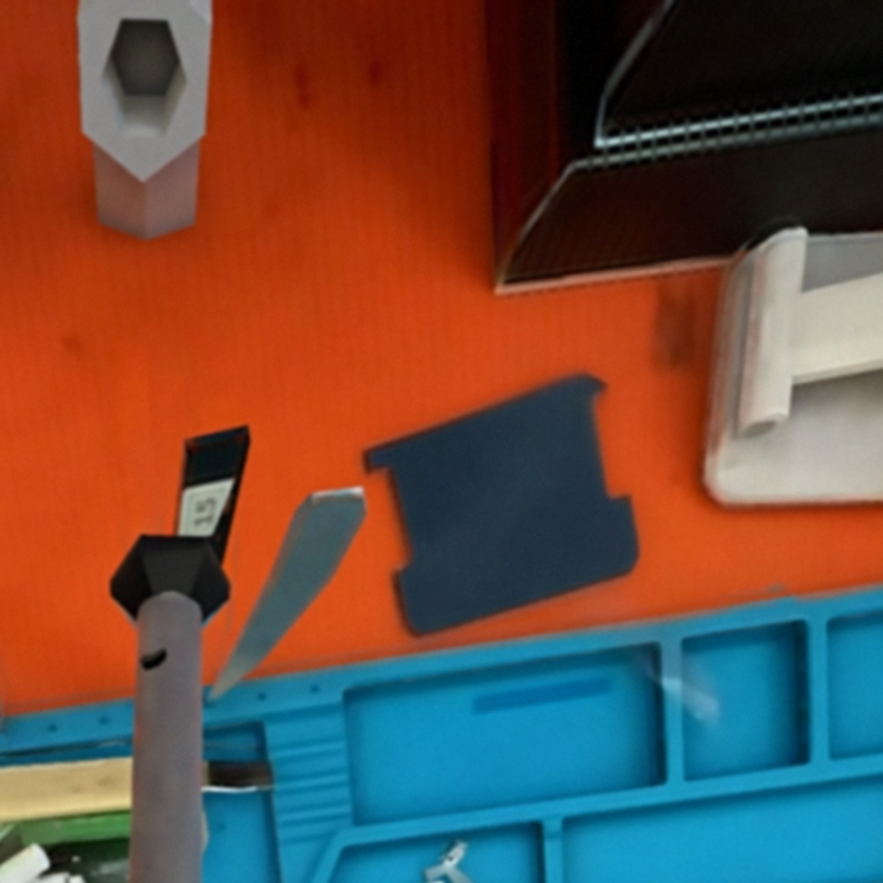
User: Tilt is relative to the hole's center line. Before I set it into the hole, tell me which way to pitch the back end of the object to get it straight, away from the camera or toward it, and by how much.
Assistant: Toward the camera by 5°
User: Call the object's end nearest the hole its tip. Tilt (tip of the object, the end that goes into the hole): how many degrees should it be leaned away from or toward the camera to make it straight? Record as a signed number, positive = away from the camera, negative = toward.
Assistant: 5°
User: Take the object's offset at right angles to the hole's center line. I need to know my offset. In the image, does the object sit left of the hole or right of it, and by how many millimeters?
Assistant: Right of it, 6.9 mm
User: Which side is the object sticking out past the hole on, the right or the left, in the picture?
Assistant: right
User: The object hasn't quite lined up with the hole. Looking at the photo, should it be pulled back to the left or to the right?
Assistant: It should be pulled back to the left.
